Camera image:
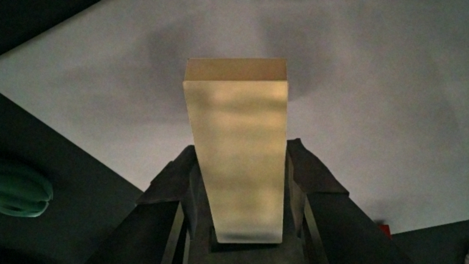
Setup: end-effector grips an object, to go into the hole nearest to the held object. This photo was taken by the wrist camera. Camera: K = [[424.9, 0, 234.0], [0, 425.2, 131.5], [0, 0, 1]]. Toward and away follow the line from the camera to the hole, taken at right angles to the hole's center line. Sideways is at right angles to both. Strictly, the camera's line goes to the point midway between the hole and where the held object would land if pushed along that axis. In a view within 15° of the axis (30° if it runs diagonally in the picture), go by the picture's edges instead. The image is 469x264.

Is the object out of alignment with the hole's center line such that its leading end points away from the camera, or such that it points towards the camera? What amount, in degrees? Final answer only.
Towards, 3°
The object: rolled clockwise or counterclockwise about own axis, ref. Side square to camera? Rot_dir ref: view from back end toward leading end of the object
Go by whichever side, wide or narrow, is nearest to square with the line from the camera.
Clockwise
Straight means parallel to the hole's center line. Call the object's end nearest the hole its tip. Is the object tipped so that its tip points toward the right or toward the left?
Its tip points toward the left.
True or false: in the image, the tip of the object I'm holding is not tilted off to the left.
False
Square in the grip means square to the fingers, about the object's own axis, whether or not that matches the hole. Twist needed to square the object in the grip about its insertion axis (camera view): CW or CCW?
CCW
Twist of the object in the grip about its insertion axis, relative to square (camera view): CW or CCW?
CW
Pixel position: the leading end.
[250, 232]
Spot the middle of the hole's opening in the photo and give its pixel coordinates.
[243, 236]
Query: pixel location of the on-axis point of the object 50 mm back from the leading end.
[243, 144]
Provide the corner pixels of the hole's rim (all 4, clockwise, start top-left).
[211, 226], [275, 220], [276, 246], [211, 252]
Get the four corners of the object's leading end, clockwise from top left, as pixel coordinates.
[219, 221], [281, 221], [282, 243], [217, 243]
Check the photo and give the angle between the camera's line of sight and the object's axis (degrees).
32°
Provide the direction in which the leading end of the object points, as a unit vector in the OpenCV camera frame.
[0.07, 0.70, 0.71]
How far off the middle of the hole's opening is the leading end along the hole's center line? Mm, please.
2.8 mm
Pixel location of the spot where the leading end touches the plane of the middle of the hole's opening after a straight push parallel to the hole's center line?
[251, 235]
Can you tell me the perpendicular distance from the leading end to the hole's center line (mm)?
3.3 mm
